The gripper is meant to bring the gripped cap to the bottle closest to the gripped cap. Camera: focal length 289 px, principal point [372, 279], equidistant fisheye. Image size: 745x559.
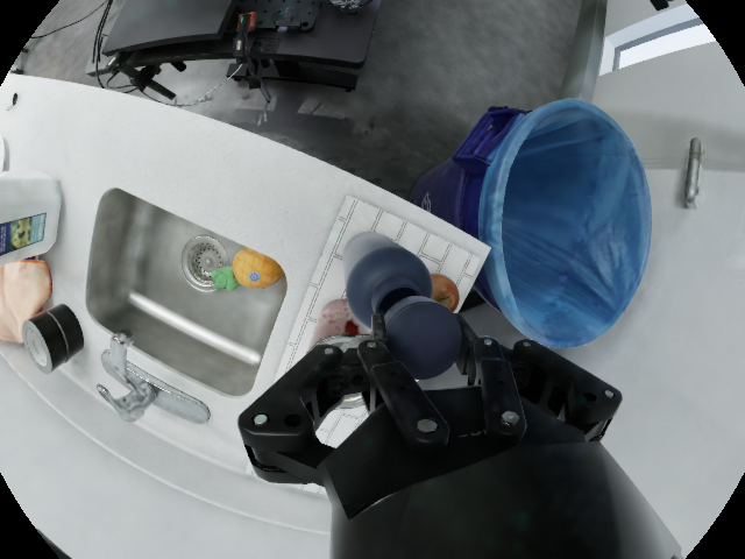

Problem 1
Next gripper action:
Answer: Swing the gripped cap's back end 6° right and 11° toward the bottom of the picture, pivoting on its leading end. Shift the gripped cap 0.38 cm left and 0.51 cm toward the top of the picture. Then slide it straight on.
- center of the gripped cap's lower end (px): [415, 330]
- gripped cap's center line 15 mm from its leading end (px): [419, 336]
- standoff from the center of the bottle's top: 2.12 cm
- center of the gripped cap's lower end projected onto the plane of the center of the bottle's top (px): [407, 317]
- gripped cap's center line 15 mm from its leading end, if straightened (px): [422, 341]
